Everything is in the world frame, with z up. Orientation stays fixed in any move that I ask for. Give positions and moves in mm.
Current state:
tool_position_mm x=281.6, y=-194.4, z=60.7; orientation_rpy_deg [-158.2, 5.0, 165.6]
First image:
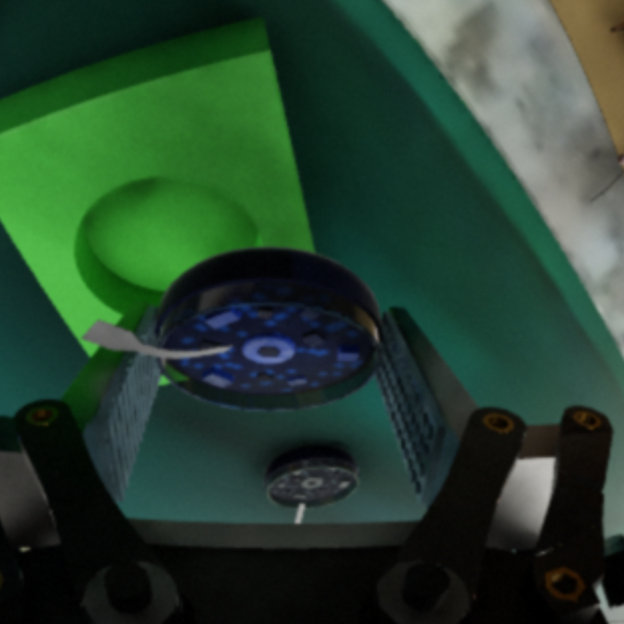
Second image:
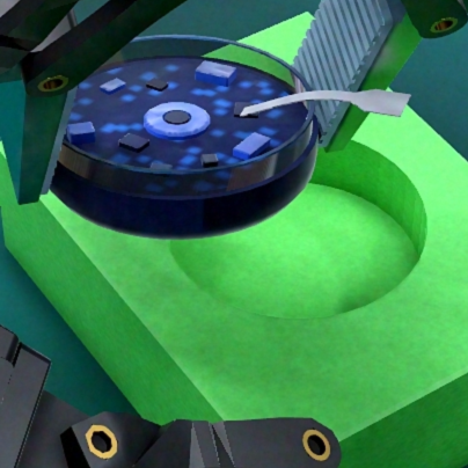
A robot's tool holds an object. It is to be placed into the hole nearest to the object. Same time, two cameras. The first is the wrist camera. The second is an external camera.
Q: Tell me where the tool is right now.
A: x=281.6, y=-194.4, z=60.7

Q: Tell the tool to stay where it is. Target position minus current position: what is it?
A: x=0.0, y=0.0, z=0.0
